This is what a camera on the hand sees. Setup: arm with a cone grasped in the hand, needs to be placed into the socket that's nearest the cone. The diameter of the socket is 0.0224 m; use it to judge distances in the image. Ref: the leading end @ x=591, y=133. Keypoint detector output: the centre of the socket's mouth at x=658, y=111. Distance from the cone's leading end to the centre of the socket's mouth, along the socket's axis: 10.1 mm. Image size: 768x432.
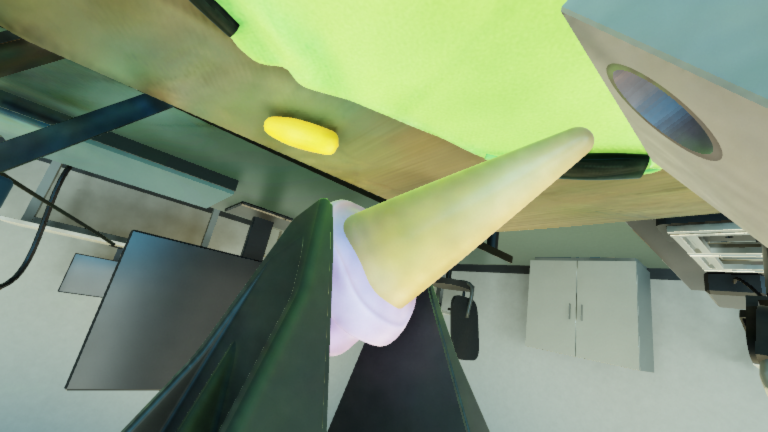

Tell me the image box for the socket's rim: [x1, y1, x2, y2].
[612, 69, 712, 154]

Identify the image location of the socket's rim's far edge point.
x=646, y=119

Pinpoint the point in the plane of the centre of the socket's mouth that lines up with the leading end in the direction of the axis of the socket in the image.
x=641, y=92

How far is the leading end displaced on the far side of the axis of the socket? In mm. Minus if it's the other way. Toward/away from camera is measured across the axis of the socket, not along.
-2

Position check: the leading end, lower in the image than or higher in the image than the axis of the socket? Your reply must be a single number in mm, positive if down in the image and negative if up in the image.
-5

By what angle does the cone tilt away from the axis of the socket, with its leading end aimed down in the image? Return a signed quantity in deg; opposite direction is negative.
10.0

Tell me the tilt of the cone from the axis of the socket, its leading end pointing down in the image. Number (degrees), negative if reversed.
10.0

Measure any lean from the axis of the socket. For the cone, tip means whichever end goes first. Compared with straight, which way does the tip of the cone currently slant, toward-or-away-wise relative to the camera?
Away from the camera

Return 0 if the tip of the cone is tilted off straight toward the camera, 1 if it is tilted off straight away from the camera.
1
